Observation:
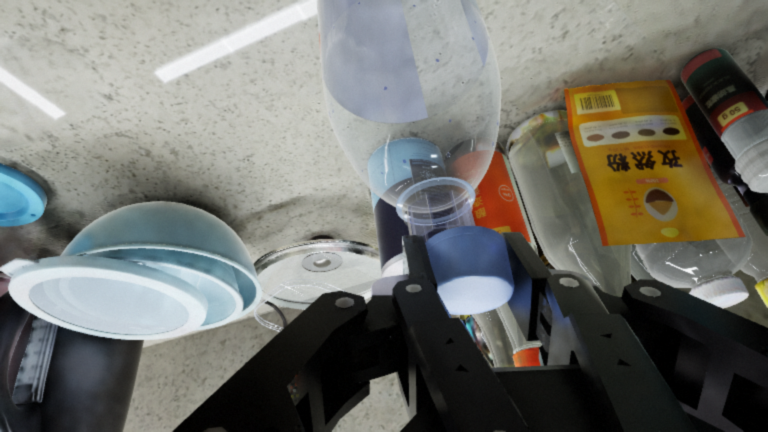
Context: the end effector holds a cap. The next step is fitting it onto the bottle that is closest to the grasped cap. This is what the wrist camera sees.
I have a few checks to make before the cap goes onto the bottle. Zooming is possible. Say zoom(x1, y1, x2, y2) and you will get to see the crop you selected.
zoom(360, 190, 550, 380)
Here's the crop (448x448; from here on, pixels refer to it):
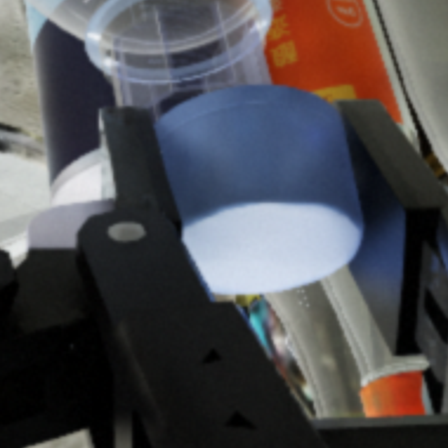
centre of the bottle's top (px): [198, 122]
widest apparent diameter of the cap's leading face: 201 px
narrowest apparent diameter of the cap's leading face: 106 px
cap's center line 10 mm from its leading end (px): [252, 199]
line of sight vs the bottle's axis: 62°
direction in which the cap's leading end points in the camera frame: [-0.03, -0.79, 0.61]
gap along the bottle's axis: 0.0047 m
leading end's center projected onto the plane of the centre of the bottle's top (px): [236, 114]
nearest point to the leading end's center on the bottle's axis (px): [204, 149]
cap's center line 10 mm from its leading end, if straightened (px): [257, 201]
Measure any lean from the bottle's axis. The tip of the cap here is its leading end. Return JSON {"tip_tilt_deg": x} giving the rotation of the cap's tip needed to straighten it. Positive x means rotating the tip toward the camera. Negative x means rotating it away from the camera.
{"tip_tilt_deg": 5}
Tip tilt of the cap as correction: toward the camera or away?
As correction, the tip should be tilted 5° toward the camera.
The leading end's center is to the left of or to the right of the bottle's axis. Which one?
right
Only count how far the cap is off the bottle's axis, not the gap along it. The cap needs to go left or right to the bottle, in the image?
Left
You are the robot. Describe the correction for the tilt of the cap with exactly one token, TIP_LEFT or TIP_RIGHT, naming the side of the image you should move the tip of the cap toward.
TIP_LEFT
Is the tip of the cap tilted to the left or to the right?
The tip is tilted to the right.
